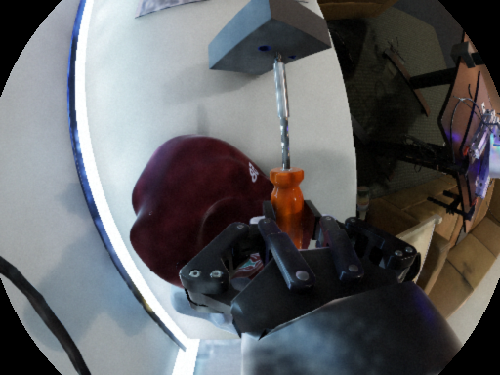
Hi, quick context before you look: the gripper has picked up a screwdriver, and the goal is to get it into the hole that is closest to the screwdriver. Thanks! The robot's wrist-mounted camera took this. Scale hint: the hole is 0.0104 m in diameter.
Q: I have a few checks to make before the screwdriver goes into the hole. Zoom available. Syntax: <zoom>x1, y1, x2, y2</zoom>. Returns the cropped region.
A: <zoom>220, 0, 320, 100</zoom>
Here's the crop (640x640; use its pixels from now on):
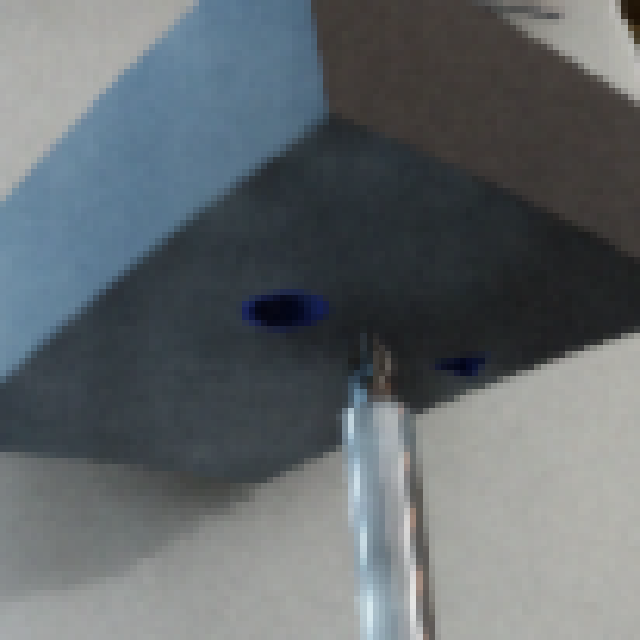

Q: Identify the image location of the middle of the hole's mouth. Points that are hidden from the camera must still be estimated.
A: (285, 310)

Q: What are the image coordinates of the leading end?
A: (366, 333)

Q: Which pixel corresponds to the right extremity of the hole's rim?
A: (322, 308)

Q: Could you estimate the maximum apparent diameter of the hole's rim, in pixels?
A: 74 px

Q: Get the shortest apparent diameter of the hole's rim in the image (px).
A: 31 px

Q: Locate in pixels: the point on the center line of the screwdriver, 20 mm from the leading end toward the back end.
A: (382, 463)

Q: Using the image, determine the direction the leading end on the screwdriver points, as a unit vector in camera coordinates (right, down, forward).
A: [-0.08, -0.96, -0.28]

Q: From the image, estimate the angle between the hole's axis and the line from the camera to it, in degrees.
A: 63°

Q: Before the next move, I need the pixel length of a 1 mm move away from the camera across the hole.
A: 3.0

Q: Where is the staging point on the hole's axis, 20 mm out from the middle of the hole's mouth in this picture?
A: (298, 433)

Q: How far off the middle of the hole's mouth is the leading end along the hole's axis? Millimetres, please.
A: 7.3 mm

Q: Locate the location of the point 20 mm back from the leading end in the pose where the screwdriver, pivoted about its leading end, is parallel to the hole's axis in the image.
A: (381, 463)

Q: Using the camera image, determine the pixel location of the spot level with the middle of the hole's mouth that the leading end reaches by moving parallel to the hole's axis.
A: (361, 289)
